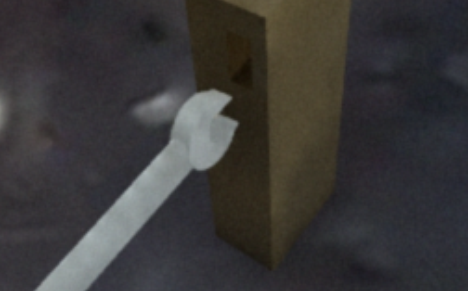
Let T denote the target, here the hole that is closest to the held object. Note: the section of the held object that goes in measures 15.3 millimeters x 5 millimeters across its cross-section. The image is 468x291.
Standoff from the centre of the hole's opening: 7 mm
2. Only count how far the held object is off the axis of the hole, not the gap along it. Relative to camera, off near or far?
Far
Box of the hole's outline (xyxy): [225, 29, 252, 91]
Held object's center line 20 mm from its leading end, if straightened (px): (166, 173)
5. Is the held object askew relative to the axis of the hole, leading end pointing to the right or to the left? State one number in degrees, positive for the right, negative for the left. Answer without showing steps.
0.3
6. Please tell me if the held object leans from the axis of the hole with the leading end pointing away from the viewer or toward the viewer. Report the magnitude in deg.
Away, 0.4°
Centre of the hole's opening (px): (239, 61)
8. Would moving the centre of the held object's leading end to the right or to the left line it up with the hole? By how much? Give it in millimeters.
Left, 4 mm
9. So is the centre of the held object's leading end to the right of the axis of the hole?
Yes
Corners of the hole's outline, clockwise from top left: (225, 29), (250, 39), (252, 91), (229, 80)
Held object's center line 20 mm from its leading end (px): (165, 172)
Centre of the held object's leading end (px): (225, 105)
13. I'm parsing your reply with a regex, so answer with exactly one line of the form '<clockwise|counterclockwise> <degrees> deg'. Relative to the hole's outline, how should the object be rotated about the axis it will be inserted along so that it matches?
clockwise 8.0 deg
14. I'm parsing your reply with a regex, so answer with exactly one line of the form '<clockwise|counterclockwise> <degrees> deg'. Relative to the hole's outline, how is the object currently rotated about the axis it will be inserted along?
counterclockwise 8.0 deg
